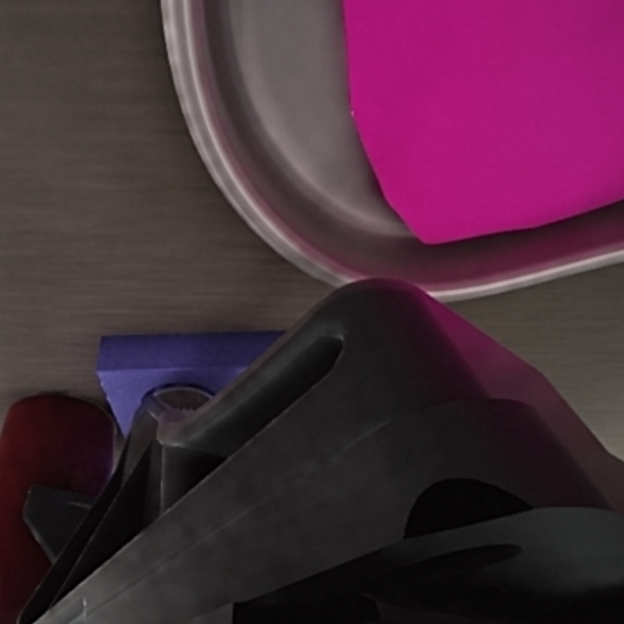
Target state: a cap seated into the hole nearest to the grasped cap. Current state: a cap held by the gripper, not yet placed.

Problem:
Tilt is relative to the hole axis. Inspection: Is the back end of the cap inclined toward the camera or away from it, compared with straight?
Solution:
The back end is inclined 8° toward the camera.
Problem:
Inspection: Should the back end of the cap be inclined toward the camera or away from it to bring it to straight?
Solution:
The back end should be inclined 8° away from the camera.
